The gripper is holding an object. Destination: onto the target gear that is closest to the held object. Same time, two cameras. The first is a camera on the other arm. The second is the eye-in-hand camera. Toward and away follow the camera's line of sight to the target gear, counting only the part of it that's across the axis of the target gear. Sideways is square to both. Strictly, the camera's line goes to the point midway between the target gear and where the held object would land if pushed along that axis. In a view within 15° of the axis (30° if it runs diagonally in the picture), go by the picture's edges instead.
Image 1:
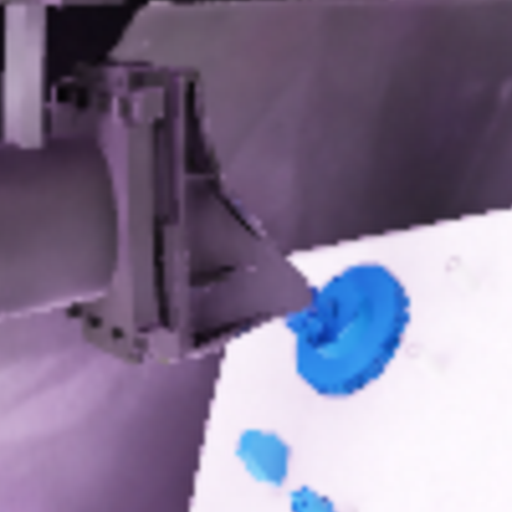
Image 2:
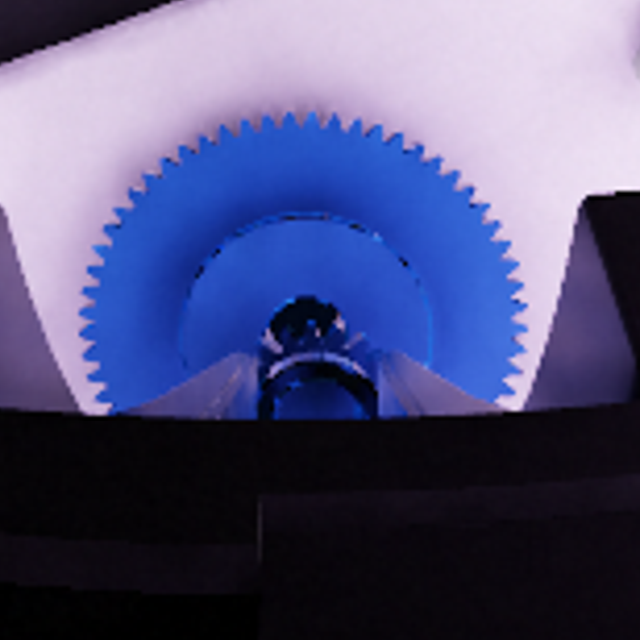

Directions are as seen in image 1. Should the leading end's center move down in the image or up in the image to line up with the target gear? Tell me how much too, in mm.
up, 7.6 mm
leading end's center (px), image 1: (313,319)
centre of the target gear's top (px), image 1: (330,310)
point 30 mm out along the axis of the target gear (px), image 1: (290,273)
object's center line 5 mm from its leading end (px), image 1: (307,313)
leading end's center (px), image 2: (315,402)
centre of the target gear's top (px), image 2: (306,336)
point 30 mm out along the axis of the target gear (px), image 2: (313,368)
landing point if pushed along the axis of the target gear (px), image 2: (313,393)
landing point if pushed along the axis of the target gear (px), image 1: (322,327)
